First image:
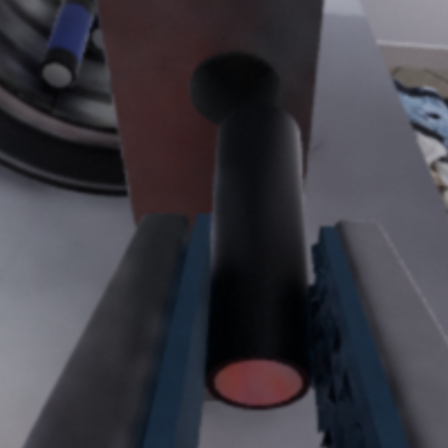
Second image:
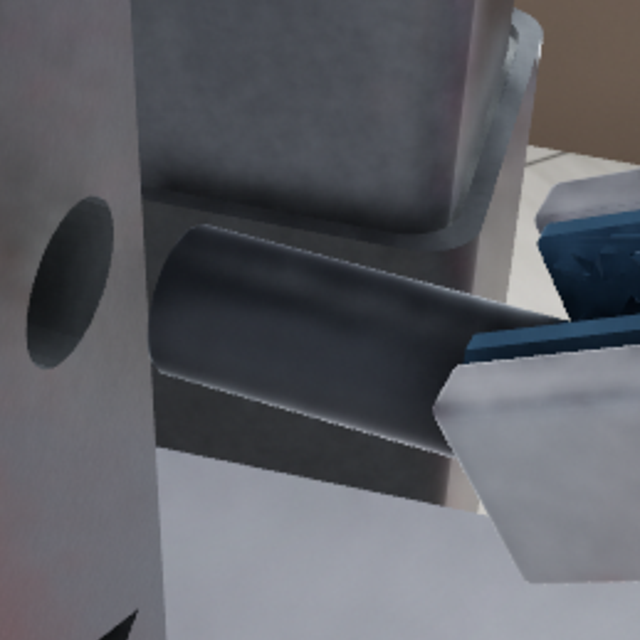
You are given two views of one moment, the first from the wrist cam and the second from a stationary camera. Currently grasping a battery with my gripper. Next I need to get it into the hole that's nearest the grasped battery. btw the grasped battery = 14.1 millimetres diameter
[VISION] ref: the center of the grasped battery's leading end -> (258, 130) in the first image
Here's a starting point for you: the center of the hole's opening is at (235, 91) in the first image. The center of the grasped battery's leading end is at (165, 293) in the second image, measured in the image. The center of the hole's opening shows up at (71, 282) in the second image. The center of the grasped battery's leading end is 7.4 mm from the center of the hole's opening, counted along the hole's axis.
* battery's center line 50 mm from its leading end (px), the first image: (258, 381)
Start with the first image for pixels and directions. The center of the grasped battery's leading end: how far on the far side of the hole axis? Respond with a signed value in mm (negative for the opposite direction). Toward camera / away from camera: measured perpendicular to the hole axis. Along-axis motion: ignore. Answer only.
2.2
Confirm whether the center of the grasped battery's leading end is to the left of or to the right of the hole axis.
right
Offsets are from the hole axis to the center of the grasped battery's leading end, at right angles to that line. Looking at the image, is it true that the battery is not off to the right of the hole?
No
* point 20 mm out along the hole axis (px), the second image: (270, 345)
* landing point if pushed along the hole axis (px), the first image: (259, 102)
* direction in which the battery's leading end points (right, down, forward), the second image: [-0.93, -0.21, 0.31]
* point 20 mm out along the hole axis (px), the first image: (230, 170)
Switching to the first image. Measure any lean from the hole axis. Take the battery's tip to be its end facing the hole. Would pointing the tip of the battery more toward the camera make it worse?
No
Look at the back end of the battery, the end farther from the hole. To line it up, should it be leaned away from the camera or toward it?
Away
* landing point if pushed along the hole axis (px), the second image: (95, 271)
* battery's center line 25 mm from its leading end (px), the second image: (419, 364)
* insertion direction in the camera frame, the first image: [0.02, -0.78, 0.63]
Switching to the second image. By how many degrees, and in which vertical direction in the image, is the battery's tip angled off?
2° down
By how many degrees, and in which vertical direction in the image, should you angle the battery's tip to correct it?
2° up
